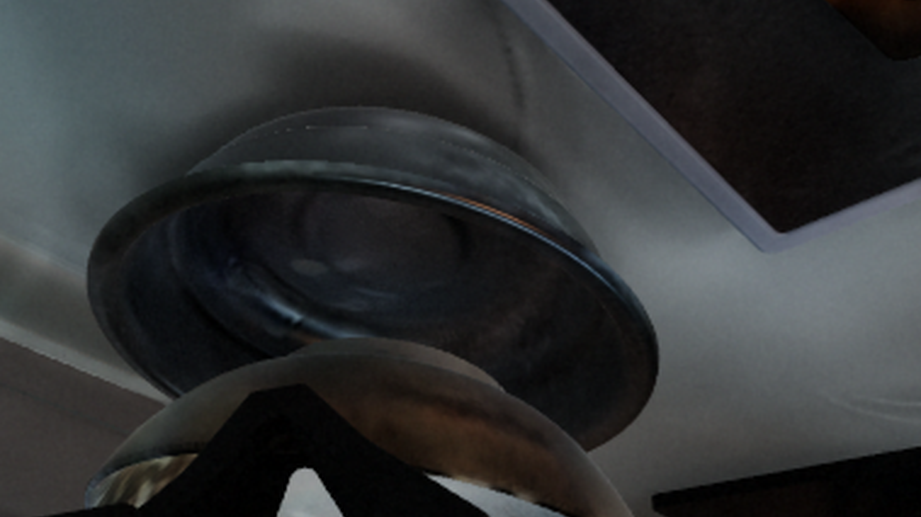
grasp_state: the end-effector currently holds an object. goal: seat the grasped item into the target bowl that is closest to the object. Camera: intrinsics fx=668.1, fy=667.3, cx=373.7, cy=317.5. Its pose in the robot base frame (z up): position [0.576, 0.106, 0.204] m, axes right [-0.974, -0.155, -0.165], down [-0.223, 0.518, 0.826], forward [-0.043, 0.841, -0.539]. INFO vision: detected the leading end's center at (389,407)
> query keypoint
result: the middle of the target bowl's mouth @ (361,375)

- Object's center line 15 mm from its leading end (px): (383,443)
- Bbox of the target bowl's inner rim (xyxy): [103, 192, 636, 474]
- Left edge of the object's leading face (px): (269,386)
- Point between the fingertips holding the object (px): (288,404)
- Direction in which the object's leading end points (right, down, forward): [0.15, -0.80, 0.59]
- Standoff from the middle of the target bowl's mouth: 20 mm
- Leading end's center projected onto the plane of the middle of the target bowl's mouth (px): (397,361)
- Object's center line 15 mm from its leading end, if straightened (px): (383,444)
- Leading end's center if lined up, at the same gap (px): (352,419)
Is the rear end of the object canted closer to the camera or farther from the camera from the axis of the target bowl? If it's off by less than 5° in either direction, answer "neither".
neither
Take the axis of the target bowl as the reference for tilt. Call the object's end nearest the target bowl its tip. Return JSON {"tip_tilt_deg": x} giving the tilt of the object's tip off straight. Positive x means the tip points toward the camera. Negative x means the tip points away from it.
{"tip_tilt_deg": -3.2}
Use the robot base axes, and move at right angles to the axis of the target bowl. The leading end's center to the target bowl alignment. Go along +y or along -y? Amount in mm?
+y, 18 mm
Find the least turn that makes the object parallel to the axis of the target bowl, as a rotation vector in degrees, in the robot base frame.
[-3, 0, 0]
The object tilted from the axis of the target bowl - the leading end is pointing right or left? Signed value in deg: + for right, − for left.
-0.5
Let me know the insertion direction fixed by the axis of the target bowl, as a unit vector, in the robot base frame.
[0.00, 0.00, -1.00]
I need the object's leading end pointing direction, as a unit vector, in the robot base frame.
[0.01, 0.06, -1.00]
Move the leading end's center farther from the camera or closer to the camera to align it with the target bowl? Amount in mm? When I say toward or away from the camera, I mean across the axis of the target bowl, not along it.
Farther, 17 mm
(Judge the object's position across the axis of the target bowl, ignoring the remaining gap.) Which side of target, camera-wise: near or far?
Near.
